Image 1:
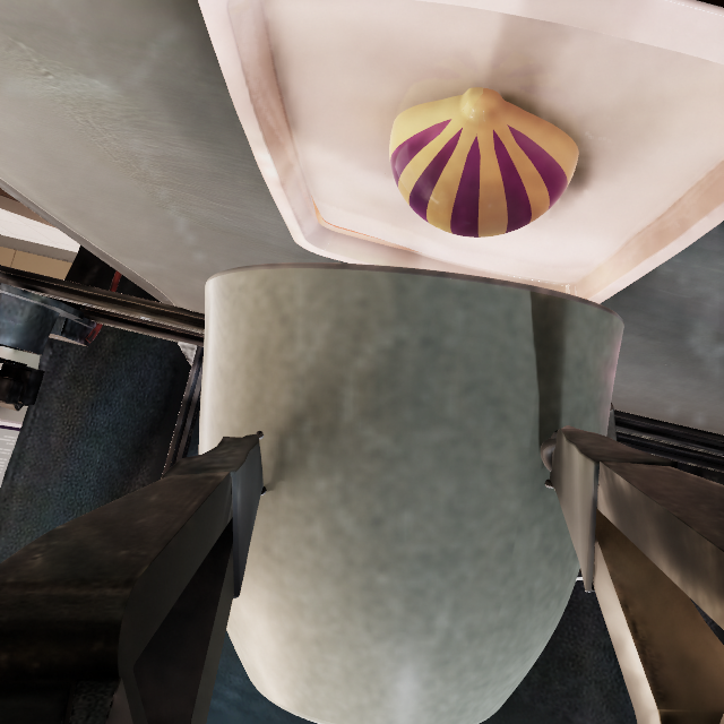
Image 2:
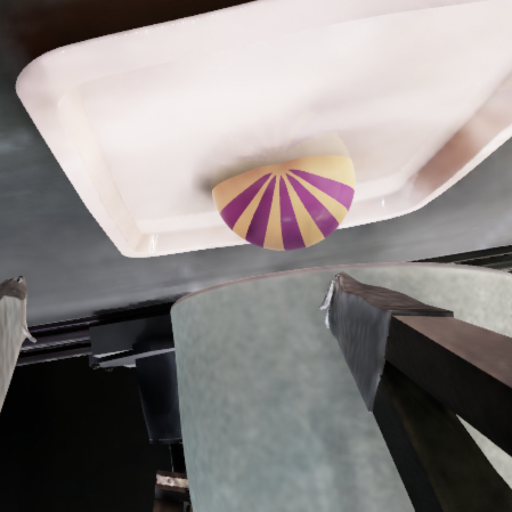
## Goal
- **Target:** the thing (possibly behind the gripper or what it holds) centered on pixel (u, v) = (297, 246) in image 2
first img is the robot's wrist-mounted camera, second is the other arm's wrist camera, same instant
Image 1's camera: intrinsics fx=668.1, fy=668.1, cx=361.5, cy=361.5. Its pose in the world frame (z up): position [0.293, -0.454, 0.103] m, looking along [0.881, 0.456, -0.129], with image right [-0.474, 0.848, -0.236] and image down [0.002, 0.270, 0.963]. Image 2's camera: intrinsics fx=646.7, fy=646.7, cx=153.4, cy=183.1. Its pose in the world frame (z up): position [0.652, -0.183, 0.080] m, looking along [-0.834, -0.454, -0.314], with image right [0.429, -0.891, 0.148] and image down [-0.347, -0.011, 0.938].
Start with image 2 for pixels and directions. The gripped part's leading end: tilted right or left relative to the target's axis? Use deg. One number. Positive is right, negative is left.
7
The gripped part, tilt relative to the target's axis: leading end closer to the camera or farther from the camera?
farther
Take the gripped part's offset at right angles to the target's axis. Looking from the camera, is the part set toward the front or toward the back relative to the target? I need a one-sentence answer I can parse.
It is set toward the front.
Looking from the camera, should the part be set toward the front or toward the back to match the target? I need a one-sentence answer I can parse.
It should be set toward the back.
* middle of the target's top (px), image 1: (461, 229)
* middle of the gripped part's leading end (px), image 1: (409, 308)
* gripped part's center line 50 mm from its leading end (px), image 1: (394, 470)
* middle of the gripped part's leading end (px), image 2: (341, 303)
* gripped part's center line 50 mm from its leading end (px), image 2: (358, 451)
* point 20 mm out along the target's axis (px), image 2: (308, 297)
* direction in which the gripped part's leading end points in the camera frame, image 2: [-0.01, -0.93, 0.37]
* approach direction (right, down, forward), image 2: [-0.15, -0.94, 0.31]
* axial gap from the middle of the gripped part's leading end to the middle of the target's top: 25.1 mm
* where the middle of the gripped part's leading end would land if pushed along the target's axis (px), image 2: (325, 237)
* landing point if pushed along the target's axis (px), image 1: (428, 232)
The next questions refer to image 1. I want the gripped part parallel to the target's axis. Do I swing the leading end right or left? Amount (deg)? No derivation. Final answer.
right, 8°
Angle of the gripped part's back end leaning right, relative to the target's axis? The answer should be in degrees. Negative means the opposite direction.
8
